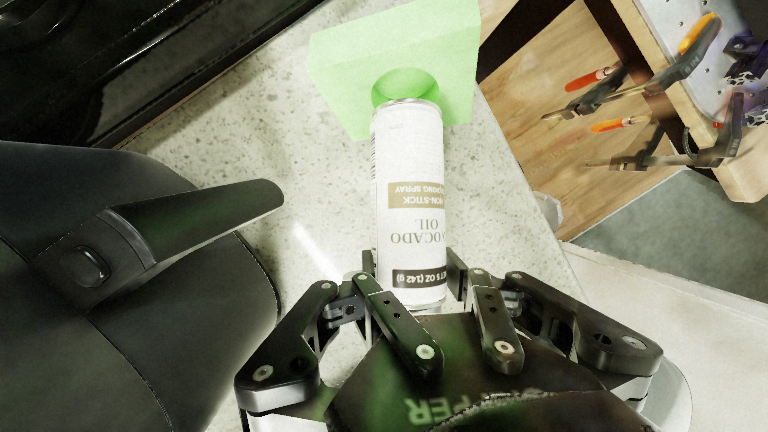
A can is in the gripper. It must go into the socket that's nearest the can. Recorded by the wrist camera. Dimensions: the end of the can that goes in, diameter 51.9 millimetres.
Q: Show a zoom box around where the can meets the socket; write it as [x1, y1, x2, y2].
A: [170, 0, 600, 430]
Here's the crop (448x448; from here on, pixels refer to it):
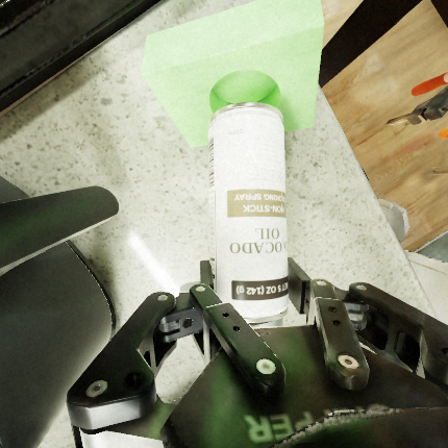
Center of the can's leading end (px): [245, 121]
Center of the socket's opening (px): [244, 102]
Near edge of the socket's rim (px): [243, 69]
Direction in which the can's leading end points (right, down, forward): [-0.02, -1.00, 0.04]
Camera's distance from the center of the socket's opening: 20.2 cm
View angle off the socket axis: 45°
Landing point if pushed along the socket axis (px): [244, 95]

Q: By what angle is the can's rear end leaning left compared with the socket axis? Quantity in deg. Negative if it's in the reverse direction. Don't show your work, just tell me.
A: 0

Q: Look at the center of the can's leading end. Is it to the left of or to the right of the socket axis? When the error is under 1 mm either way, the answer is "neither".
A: neither

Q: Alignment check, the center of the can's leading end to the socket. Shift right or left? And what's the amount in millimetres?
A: Left, 0.3 mm

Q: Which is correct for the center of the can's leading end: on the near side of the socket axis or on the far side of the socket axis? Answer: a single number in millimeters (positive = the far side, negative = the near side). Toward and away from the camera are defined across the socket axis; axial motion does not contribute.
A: -6.3

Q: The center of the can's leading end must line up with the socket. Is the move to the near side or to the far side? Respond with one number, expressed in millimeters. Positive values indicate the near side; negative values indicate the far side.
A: -6.3

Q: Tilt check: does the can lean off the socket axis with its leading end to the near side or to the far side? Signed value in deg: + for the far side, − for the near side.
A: -15
